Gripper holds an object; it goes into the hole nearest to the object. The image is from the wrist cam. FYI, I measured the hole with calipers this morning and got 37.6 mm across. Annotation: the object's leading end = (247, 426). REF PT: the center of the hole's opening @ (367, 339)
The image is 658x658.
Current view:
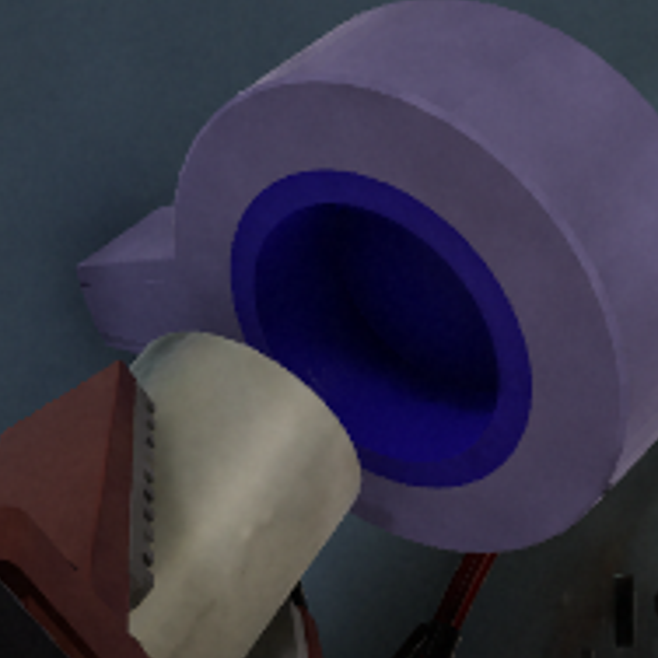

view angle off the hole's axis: 51°
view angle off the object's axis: 61°
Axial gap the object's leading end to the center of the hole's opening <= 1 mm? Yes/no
no
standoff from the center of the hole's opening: 9.1 mm
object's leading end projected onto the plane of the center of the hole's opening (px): (289, 391)
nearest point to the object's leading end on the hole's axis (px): (322, 377)
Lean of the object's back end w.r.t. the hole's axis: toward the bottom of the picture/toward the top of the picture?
down
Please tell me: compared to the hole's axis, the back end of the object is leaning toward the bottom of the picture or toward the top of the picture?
down
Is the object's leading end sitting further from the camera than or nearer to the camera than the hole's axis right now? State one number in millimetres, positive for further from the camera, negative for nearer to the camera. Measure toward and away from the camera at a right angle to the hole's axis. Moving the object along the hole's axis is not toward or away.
20.0
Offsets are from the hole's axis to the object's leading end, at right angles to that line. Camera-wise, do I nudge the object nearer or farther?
nearer
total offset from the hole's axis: 20.0 mm
